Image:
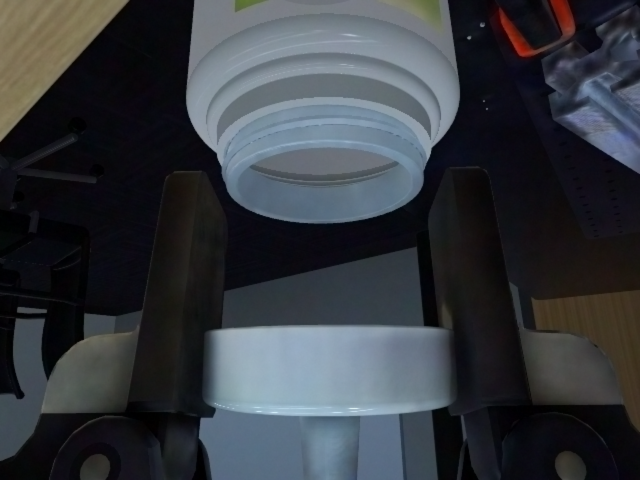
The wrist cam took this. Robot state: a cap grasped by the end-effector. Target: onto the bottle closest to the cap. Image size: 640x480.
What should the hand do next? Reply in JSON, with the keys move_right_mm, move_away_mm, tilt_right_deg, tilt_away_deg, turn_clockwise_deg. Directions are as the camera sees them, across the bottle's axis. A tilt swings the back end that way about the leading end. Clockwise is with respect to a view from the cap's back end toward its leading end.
{"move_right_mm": -0.1, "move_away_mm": -3.7, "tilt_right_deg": 1, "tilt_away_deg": -4, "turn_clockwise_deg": 0}
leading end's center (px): x=328, y=331
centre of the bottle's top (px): x=324, y=191
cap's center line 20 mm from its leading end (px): x=330, y=463
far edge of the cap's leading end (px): x=328, y=336
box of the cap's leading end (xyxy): [204, 324, 453, 336]
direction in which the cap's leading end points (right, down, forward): [-0.01, -0.97, 0.24]
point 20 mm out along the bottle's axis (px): x=327, y=305
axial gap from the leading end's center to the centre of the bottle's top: 23.7 mm
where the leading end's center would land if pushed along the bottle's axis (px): x=325, y=199
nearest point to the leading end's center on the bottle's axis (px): x=328, y=329
